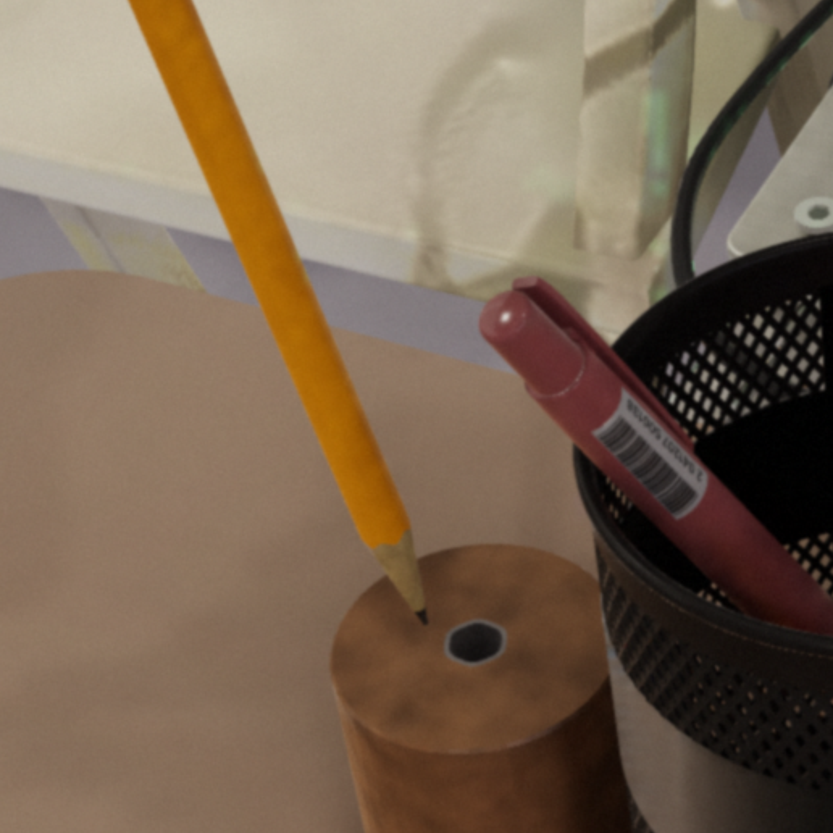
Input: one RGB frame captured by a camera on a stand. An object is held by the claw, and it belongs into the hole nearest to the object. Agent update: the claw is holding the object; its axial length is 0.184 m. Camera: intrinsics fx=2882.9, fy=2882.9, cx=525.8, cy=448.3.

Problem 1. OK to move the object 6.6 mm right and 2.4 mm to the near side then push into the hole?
No. Tilt the object's top 10 degrees right and 5 degrees to the near side, pivoting on its bottom. Then make that move, and push it straight in.
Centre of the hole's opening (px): (475, 642)
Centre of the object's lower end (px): (426, 624)
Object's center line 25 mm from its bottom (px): (370, 494)
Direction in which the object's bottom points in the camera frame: [0.29, 0.77, 0.57]
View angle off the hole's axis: 46 degrees
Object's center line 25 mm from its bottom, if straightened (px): (402, 497)
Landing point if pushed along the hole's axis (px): (428, 639)
